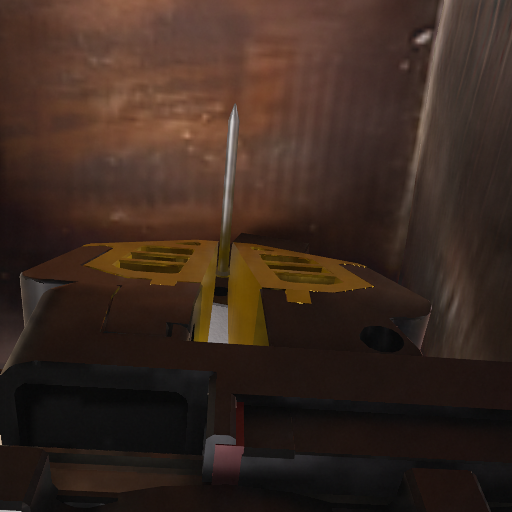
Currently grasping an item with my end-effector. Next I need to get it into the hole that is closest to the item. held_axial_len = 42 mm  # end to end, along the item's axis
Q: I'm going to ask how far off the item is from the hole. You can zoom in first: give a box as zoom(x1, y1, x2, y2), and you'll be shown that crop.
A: zoom(120, 170, 350, 400)
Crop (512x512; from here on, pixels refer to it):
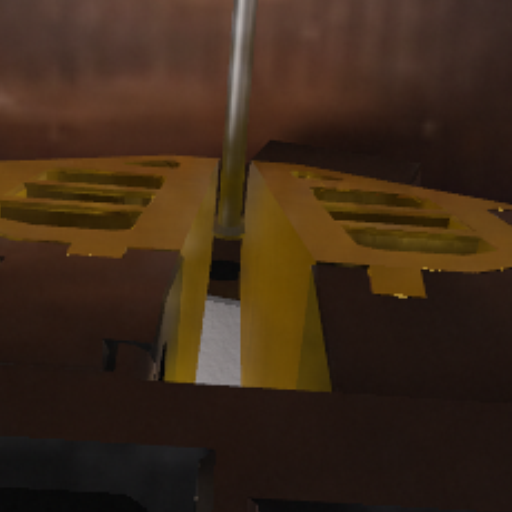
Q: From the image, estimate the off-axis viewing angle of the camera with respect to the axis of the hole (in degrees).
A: 66°
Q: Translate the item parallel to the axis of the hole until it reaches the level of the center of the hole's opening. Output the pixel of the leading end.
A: [224, 290]
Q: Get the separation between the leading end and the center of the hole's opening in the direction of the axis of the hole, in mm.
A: 7.5 mm
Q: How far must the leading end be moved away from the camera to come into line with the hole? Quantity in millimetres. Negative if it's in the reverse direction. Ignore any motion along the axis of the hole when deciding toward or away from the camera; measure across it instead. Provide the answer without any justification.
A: 5.6
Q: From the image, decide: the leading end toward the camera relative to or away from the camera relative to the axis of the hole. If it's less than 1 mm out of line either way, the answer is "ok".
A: toward
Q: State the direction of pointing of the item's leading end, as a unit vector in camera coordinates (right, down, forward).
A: [-0.09, 0.89, 0.45]
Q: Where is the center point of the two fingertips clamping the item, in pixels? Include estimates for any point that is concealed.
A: [229, 211]
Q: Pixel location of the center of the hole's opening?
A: [221, 270]
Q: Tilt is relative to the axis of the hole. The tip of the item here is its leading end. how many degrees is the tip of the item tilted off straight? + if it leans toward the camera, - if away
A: -6°
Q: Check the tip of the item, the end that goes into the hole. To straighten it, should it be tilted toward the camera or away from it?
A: Toward the camera
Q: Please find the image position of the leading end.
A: [228, 228]
